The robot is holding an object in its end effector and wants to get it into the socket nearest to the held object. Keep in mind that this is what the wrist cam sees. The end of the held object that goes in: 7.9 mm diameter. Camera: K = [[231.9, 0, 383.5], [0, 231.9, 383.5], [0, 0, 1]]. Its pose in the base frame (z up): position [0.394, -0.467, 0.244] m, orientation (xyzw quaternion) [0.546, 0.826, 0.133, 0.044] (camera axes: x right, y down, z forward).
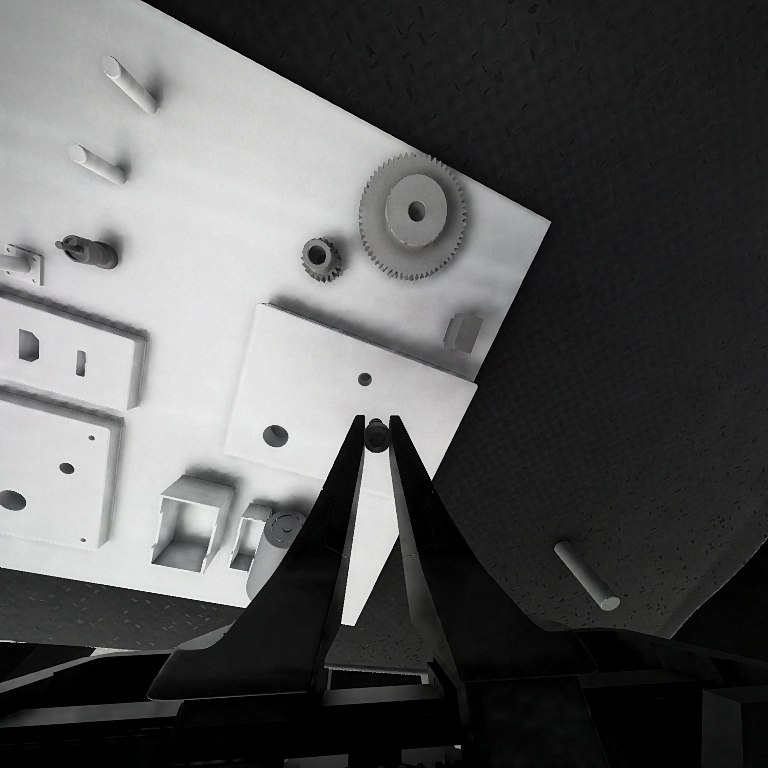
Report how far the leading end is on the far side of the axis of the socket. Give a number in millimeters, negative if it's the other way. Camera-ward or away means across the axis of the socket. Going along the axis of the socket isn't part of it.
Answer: 18.9

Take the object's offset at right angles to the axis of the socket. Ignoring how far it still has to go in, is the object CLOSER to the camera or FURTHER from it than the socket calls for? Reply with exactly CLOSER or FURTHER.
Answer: FURTHER

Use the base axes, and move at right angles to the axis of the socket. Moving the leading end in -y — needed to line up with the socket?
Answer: Yes

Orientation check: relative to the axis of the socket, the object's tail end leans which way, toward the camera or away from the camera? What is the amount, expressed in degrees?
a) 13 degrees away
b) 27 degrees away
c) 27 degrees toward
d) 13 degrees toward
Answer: d

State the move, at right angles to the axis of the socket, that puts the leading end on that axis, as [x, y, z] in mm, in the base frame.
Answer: [-14.9, -12.8, 0.0]

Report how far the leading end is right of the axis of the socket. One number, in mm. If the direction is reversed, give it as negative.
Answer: 5.3

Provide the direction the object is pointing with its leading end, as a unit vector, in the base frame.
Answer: [0.19, 0.10, -0.98]

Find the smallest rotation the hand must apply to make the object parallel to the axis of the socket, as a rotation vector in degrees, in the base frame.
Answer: [-6, 11, 0]
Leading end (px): (375, 424)
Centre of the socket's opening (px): (364, 379)
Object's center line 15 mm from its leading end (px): (376, 431)
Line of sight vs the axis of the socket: 14 degrees
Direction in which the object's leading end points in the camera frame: [-0.06, -0.05, 1.00]
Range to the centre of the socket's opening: 15.3 cm

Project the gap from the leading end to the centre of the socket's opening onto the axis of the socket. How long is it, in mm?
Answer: Hard to tell when looking along the axis: roughly 25 to 41 mm. A look from the side would help.
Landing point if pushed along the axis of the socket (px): (374, 406)
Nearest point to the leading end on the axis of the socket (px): (364, 393)
